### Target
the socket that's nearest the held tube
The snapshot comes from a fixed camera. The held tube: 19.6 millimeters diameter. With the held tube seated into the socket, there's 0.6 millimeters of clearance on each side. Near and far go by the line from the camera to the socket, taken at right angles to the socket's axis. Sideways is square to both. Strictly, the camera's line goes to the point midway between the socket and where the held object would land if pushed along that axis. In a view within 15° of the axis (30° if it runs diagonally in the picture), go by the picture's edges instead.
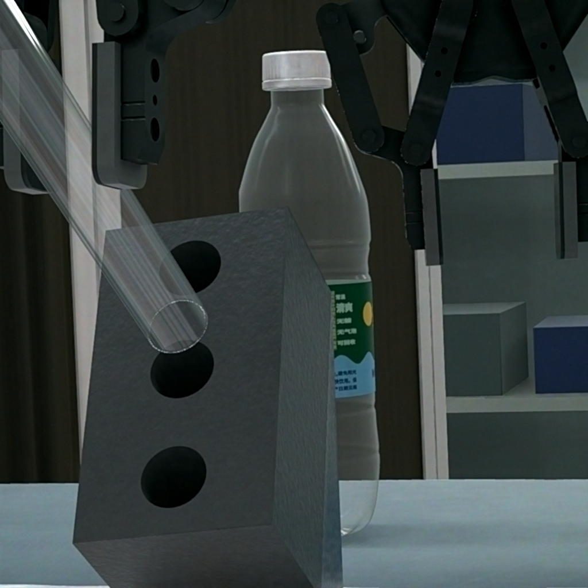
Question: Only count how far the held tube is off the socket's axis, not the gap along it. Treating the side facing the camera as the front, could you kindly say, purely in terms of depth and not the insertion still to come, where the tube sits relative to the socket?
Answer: Behind it

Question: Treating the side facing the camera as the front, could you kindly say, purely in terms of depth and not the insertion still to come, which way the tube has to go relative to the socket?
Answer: Toward the front

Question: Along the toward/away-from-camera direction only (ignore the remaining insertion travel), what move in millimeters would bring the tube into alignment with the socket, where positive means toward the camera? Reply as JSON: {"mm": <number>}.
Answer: {"mm": 4.8}

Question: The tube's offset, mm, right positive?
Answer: 5.9 mm

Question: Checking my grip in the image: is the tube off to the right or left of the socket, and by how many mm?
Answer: Right, 5.9 mm

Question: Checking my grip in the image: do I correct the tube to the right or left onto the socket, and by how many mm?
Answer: Left, 5.9 mm
